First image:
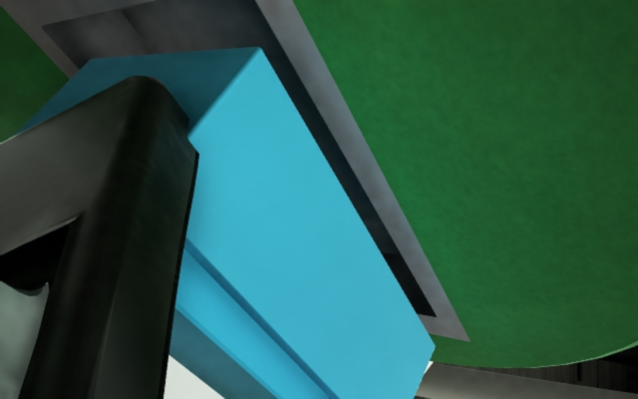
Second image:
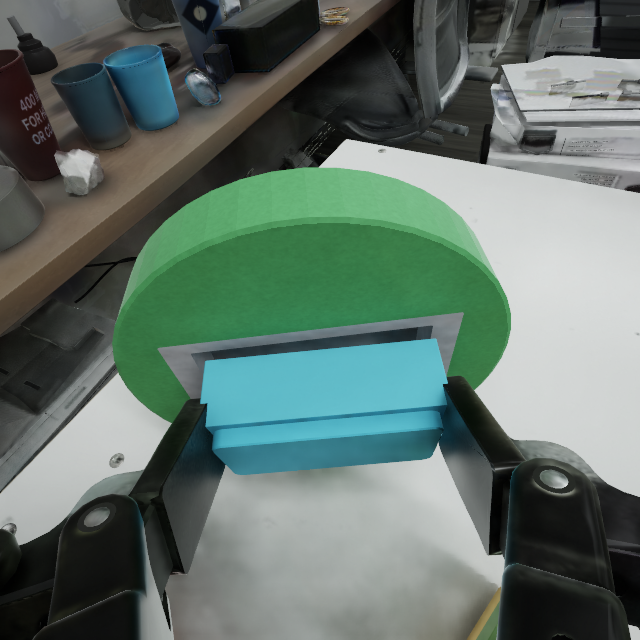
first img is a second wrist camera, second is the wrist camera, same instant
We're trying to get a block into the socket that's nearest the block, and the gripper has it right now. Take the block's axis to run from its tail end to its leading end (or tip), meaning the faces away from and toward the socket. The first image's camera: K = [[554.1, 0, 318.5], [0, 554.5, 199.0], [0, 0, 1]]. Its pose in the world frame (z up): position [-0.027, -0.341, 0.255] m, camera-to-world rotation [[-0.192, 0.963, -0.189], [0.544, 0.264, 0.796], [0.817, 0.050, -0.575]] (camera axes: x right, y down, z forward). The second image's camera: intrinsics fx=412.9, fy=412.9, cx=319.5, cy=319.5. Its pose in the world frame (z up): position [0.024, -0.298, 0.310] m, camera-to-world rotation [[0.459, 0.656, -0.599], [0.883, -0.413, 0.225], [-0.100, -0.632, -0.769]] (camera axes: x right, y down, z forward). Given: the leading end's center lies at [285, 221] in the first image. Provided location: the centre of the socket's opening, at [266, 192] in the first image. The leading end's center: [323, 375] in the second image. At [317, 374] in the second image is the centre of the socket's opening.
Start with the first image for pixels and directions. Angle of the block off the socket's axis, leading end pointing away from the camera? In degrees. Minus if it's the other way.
-2.2

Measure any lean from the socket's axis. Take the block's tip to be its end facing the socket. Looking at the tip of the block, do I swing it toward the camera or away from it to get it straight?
Away

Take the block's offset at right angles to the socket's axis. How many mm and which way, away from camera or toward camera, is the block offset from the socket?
1.5 mm toward the camera.

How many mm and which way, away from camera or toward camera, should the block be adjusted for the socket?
1.5 mm away from the camera.

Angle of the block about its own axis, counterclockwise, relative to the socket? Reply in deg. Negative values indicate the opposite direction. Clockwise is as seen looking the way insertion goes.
0.5

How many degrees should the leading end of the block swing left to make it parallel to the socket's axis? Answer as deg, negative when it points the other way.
4.5

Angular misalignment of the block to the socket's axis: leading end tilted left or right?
right
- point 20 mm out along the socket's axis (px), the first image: [205, 302]
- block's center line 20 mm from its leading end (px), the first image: [213, 334]
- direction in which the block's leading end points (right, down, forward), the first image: [0.47, -0.76, 0.45]
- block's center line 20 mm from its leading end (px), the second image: [328, 440]
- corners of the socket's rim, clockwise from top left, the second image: [190, 353], [433, 325], [420, 391], [225, 413]
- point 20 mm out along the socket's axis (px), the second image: [322, 433]
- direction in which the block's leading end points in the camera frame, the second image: [-0.06, -0.82, 0.57]
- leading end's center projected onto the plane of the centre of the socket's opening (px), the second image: [322, 366]
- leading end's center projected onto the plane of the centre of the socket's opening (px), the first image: [295, 202]

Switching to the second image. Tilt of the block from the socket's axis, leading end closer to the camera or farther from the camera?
closer

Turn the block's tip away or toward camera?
away

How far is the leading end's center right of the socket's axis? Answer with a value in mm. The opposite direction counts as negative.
2.0
